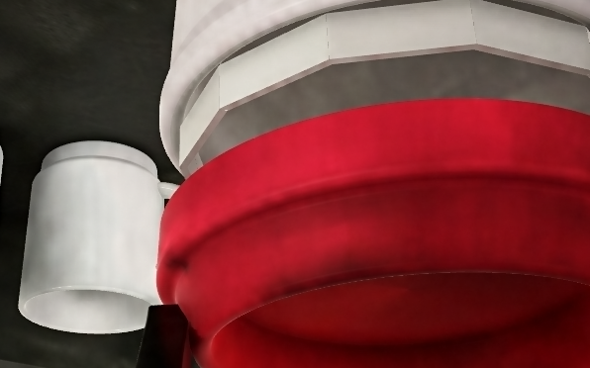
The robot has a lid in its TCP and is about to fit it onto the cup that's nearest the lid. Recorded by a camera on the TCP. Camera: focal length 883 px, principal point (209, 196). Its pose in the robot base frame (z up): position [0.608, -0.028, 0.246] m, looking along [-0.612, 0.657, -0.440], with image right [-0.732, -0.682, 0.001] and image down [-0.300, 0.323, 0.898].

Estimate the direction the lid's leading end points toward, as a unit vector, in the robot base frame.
[-0.02, 0.02, -1.00]
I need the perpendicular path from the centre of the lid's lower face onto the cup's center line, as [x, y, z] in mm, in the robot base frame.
[3.7, -3.3, 0.0]
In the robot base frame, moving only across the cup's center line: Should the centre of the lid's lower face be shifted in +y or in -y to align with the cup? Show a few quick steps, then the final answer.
Move right ≈ 0.7 mm, along [-0.55, -0.83, 0.00]
Move away from the camera ≈ -4.9 mm, along [-0.83, 0.55, 0.00]
y: 0.7 × -0.83 + -4.9 × 0.55 = -3.3 mm
So: -y
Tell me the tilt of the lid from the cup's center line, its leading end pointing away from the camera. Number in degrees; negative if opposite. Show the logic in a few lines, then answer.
Leading end at (402, 233)
20 mm back along its center line: (413, 336)
If it were straight, that would be at (413, 337)
The difference has a component of 0.8 px toward the camera
At about 1.66 px/mm, that's 0.8 / 1.66 = 0.5 mm
Its tail end leans asin(0.5 / 20) = 1° that way, so its leading end points away from the camera
So: 1
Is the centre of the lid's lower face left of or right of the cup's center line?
left
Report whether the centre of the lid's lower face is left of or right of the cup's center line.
left
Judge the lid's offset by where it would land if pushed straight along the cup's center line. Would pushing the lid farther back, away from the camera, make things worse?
Yes
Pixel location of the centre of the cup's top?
(399, 175)
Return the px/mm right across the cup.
5.5
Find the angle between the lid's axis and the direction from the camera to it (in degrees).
65
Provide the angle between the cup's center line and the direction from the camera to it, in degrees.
63
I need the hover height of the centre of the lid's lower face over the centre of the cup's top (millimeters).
9.7
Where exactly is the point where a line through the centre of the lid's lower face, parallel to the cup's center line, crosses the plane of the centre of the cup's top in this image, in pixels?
(397, 187)
